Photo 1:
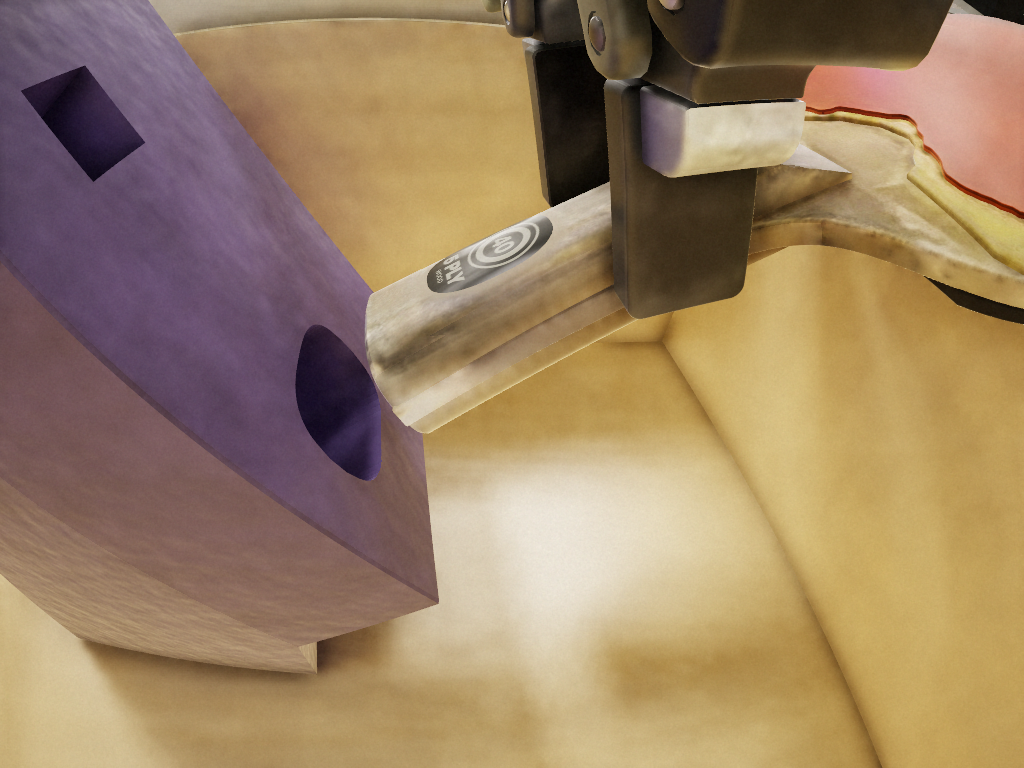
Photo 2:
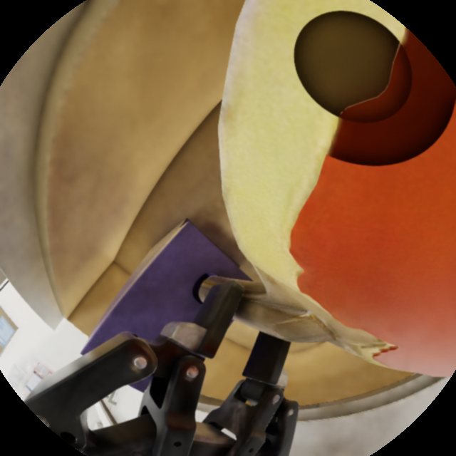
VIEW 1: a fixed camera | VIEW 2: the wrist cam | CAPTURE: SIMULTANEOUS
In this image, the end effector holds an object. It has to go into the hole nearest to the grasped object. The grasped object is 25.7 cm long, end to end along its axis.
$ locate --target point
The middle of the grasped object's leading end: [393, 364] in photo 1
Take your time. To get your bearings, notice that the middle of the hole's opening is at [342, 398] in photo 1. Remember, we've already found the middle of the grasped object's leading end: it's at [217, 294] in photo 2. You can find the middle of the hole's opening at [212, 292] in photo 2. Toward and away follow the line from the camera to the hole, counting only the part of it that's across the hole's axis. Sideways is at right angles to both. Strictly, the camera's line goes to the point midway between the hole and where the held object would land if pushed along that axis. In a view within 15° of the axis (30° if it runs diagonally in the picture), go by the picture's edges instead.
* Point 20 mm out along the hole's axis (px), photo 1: [419, 357]
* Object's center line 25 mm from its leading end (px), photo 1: [499, 310]
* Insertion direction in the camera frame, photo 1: [-0.88, 0.44, 0.18]
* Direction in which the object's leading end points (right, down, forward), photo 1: [-0.89, 0.42, 0.16]
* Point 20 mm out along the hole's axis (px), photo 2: [222, 296]
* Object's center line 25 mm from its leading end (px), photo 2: [232, 299]
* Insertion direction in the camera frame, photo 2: [-0.45, 0.16, 0.88]
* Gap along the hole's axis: 13.8 mm
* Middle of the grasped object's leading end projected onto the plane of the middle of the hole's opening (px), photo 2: [211, 292]
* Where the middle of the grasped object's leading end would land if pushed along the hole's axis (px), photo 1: [341, 392]
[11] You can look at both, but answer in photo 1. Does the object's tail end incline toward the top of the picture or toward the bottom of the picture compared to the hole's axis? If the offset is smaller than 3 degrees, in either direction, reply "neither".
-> neither
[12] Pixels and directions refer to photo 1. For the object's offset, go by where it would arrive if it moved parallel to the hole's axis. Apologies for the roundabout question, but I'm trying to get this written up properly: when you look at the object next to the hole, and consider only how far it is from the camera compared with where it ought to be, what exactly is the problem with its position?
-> It's too far from the camera
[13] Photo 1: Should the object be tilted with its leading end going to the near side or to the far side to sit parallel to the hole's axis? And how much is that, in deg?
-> Far side, 1 degree
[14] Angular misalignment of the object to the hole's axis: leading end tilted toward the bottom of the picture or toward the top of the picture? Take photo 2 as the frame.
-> Down
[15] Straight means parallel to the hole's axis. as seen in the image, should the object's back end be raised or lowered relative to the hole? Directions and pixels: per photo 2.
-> it should be lowered.
